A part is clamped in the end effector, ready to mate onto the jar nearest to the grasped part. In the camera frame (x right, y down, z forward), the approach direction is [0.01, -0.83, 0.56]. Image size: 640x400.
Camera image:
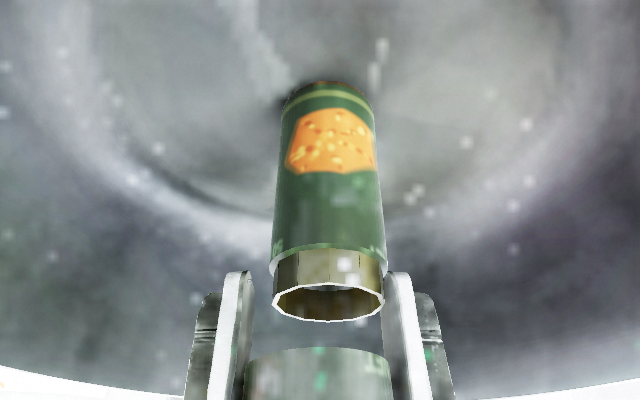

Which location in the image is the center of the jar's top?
(328,305)
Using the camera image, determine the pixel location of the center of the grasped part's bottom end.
(317,370)
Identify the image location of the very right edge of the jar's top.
(385,305)
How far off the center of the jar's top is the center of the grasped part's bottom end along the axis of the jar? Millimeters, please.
21 mm
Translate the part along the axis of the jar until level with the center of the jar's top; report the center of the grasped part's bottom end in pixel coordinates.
(318,298)
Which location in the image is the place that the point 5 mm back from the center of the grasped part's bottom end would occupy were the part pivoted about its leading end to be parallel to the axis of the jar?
(317,390)
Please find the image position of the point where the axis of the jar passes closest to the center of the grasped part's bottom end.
(328,375)
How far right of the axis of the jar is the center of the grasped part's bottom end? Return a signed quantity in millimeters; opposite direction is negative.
-3
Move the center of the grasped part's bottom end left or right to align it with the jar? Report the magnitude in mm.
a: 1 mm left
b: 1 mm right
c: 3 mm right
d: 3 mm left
c
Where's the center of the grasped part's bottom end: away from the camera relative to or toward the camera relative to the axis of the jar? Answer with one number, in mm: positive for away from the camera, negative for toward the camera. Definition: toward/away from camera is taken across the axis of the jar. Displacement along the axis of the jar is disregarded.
-6
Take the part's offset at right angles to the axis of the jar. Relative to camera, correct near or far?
Far
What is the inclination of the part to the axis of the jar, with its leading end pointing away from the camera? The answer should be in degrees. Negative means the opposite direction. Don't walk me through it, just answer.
4
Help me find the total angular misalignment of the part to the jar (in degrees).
5°
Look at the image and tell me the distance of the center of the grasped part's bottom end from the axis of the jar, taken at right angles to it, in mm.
7 mm
